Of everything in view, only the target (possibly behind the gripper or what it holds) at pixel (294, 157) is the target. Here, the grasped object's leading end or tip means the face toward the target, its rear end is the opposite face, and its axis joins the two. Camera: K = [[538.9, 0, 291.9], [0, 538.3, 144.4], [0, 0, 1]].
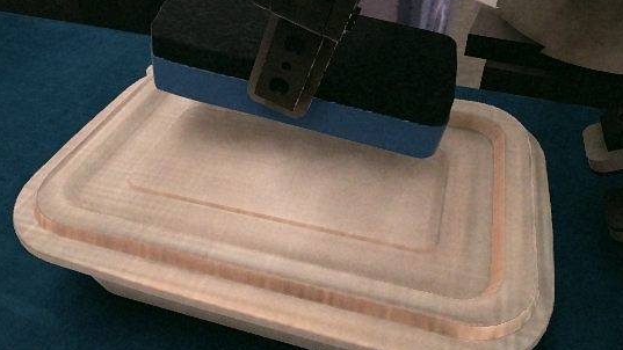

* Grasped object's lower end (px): (297, 86)
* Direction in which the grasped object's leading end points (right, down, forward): [-0.10, 0.77, 0.63]
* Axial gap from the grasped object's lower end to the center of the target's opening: 14 mm
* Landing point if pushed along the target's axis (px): (297, 115)

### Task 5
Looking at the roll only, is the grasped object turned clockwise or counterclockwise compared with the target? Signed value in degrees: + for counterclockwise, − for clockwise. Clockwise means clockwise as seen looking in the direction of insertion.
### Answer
2

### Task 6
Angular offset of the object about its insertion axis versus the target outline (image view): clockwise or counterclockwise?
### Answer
counterclockwise

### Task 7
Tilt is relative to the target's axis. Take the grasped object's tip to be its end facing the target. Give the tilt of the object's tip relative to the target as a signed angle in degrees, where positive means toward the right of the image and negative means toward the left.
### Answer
-7°

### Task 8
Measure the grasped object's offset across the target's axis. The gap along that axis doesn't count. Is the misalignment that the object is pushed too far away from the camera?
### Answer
Yes

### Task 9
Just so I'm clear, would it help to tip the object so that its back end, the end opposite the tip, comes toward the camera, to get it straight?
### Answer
No

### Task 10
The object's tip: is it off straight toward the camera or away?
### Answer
Away, by 2°.

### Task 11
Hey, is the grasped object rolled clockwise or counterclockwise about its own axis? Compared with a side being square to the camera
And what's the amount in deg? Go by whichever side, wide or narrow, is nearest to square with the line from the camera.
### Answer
12° clockwise
